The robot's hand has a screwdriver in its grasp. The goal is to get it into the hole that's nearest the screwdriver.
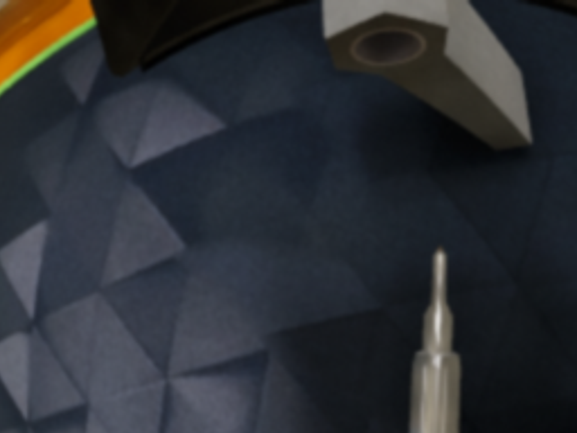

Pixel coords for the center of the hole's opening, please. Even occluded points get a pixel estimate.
[388, 47]
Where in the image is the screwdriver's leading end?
[440, 246]
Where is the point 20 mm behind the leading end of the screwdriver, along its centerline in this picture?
[435, 386]
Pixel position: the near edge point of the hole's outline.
[385, 31]
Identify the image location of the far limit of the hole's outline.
[390, 62]
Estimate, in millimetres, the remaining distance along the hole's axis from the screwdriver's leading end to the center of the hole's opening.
25.9 mm
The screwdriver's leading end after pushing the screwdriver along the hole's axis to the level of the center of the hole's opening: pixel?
[423, 82]
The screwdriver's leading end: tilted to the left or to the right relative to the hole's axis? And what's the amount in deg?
Right, 7°
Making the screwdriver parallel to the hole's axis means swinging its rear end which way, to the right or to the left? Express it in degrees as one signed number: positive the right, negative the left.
7
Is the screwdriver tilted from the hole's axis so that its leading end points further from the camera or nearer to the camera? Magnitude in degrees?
Further, 1°
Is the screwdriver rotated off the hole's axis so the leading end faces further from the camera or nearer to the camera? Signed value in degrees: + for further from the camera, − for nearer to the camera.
1
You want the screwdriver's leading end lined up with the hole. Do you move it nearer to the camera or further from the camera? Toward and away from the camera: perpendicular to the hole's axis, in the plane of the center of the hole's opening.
Nearer
